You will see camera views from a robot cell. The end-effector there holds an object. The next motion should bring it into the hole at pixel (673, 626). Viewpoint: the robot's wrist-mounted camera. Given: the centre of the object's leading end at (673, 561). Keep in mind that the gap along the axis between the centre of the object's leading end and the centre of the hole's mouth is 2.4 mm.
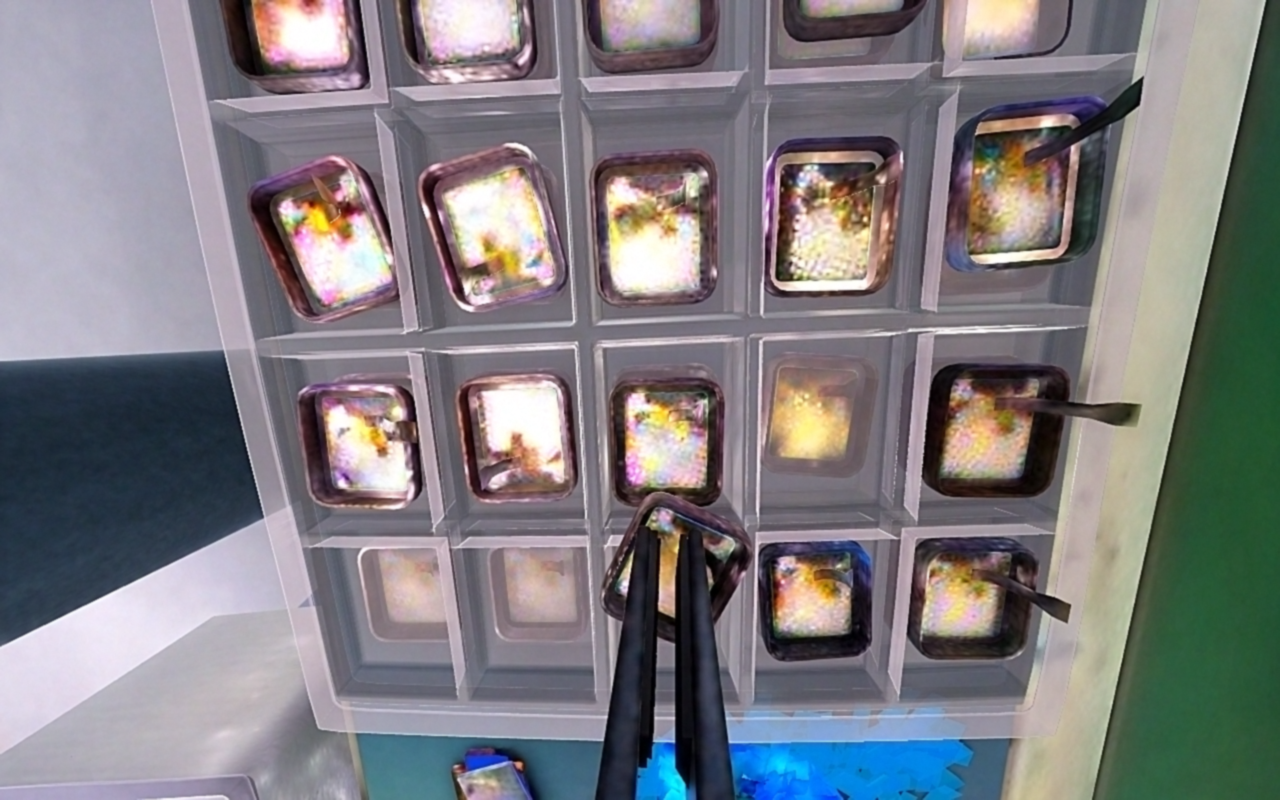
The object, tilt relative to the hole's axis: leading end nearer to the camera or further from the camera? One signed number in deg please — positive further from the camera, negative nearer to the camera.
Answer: 0
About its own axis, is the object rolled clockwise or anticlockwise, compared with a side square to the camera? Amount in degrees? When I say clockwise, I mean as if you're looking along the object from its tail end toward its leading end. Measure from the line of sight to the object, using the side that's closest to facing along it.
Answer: Clockwise, 27°
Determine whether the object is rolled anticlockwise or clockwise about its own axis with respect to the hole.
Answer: Clockwise
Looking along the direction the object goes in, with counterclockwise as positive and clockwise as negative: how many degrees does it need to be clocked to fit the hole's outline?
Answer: 26°
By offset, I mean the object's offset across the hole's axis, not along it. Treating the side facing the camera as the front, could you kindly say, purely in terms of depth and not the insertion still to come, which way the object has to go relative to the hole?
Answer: Toward the back
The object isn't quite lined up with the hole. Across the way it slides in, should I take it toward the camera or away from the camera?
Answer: away
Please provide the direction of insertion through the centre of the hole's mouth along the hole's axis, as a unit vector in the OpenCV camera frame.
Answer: [0.04, -0.18, 0.98]
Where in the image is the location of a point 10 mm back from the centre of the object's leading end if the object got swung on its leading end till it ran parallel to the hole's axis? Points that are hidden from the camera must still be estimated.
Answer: (675, 579)
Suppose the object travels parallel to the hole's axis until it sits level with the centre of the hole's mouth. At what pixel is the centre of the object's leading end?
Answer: (673, 557)
